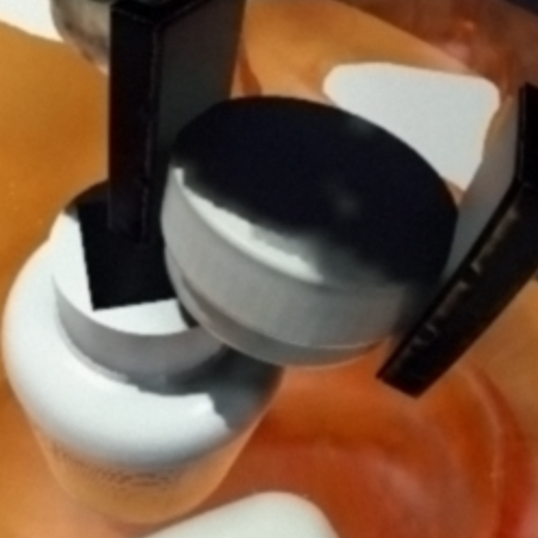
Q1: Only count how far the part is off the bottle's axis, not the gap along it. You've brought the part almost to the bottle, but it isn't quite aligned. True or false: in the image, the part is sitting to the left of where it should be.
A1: False
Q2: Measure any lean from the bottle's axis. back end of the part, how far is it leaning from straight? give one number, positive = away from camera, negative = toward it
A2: +8°
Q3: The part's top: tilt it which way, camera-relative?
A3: Toward the camera.
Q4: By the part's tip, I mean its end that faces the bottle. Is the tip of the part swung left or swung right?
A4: It's swung left.
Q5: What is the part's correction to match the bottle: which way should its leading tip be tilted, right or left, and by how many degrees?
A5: Right, 3 degrees
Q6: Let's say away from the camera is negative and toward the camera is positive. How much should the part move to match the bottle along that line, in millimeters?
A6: -2 mm
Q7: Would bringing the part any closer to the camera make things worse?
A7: Yes
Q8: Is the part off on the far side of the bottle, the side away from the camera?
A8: No
